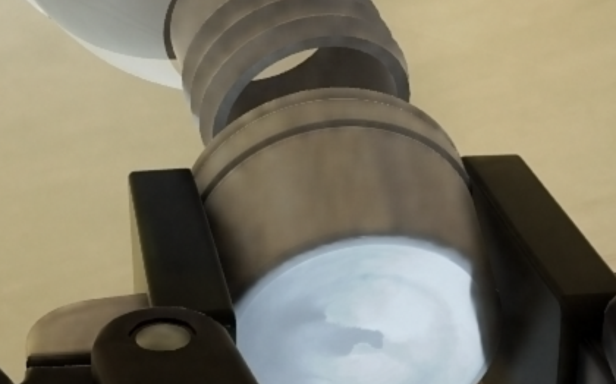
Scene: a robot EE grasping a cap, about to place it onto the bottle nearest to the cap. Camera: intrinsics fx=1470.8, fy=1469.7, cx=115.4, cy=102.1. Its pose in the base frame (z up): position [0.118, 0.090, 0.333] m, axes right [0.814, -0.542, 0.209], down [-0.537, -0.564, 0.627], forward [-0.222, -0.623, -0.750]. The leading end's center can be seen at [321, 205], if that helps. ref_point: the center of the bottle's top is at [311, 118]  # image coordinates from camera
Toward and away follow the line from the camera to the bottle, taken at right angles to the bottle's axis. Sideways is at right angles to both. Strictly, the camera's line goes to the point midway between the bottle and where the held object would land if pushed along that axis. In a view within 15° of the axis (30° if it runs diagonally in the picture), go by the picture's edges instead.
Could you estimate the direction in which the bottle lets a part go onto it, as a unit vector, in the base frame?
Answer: [0.00, 0.00, -1.00]

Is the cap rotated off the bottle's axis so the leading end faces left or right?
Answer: right

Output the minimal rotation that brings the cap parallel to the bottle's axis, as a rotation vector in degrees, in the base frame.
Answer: [10, 4, 0]

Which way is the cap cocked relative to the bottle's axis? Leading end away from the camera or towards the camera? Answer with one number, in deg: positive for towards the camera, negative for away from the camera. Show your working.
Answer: If it were straight, the cap would be seen about 48° from end-on
It's seen about 39° from end-on
Its tail end leans 48 - 39 = 9° towards the camera, so its leading end points away from the camera
=> -9

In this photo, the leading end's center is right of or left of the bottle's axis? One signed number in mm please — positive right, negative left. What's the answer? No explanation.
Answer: -3.3

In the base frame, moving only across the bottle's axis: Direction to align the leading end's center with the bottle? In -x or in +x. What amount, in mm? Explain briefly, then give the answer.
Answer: Move right ≈ 3.3 mm, along [0.98, -0.18, 0.00]
Move away from the camera ≈ 0.5 mm, along [-0.18, -0.98, 0.00]
x: 3.3 × 0.98 + 0.5 × -0.18 = 3.1 mm
=> 3.1 mm +x

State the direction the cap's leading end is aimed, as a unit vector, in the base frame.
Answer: [0.07, -0.17, -0.98]
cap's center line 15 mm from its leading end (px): [346, 292]
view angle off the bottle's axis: 45 degrees
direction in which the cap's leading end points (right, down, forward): [-0.05, -0.56, 0.83]
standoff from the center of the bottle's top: 13.9 mm
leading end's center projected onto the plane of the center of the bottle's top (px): [286, 127]
